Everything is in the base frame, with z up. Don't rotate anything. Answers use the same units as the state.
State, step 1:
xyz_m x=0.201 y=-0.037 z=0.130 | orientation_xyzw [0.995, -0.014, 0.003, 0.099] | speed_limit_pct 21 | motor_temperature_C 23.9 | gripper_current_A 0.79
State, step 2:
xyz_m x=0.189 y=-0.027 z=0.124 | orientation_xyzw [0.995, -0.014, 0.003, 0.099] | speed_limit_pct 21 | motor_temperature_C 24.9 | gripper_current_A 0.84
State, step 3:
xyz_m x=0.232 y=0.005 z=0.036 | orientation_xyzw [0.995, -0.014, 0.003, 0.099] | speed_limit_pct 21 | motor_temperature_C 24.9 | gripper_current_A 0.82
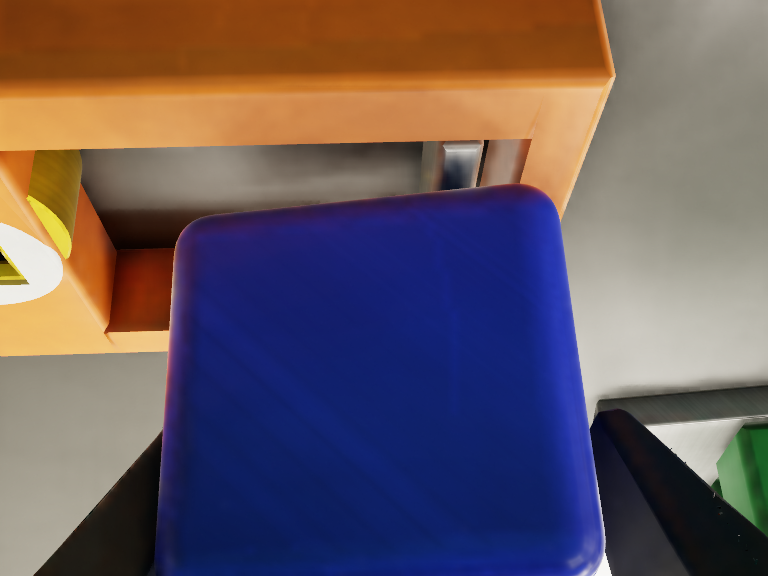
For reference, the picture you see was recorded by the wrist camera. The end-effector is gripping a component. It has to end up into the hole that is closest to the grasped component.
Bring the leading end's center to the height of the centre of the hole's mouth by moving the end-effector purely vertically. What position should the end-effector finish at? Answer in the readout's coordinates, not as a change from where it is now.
x=0.232 y=0.005 z=0.033

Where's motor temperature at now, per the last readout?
24.9 C

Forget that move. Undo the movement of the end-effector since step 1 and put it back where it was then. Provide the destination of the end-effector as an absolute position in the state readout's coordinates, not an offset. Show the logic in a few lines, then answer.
Now at x=0.232 y=0.005 z=0.036
Move by x=-0.031 y=-0.042 z=0.094
x: 0.232 - 0.031 = 0.201
y: 0.005 - 0.042 = -0.037
z: 0.036 + 0.094 = 0.130
So: x=0.201 y=-0.037 z=0.130

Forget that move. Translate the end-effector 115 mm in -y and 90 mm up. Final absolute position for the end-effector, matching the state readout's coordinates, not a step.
x=0.232 y=-0.110 z=0.126
